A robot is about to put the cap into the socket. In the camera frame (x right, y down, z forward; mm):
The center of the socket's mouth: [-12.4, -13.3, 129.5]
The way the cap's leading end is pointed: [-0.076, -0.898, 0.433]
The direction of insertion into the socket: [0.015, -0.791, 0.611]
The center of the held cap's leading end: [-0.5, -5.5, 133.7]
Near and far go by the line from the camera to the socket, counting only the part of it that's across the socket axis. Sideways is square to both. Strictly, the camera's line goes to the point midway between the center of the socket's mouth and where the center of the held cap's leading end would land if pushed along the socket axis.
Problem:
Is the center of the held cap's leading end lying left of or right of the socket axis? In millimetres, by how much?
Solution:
12.6 mm right

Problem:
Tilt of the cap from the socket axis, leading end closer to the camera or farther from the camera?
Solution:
closer

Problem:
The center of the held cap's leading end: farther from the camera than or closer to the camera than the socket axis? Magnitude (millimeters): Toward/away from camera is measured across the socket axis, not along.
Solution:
7.1 mm farther

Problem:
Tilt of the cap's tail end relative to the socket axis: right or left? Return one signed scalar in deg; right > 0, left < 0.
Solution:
6.1
